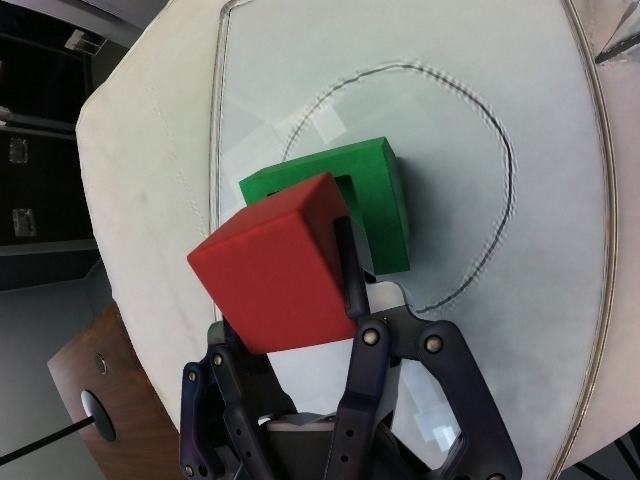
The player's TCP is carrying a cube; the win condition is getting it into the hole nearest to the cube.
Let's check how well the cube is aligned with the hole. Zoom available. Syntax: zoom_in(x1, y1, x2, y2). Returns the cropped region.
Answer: zoom_in(190, 60, 480, 350)
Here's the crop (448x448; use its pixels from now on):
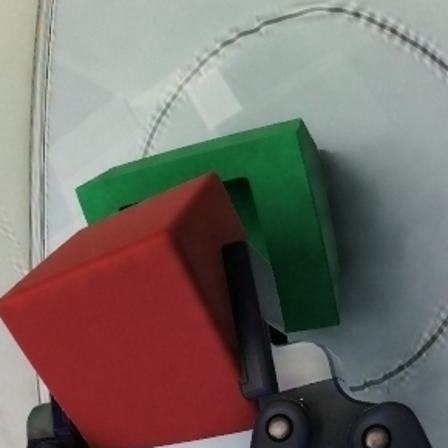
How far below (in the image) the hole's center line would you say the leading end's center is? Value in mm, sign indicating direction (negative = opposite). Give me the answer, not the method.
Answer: -8.6
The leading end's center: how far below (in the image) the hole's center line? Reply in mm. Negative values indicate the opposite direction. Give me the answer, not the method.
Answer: -8.6
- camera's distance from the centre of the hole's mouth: 17.9 cm
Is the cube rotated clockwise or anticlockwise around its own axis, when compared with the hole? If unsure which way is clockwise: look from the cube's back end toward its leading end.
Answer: anticlockwise
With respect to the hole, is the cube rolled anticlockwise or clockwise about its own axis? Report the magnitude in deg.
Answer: anticlockwise, 8.7°
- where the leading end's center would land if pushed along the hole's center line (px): (202, 235)
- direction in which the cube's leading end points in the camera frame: [0.21, -0.44, 0.87]
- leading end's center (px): (179, 272)
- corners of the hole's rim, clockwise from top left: (117, 207), (247, 175), (281, 306), (159, 324)
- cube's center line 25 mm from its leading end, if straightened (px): (154, 311)
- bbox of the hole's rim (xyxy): [117, 175, 281, 324]
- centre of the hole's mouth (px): (199, 256)
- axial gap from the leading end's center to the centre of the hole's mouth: 32.4 mm
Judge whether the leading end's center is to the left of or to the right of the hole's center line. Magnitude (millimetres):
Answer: right, 1.3 mm
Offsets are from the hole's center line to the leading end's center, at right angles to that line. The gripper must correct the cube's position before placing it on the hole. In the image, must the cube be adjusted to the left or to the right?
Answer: To the left
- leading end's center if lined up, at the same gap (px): (175, 296)
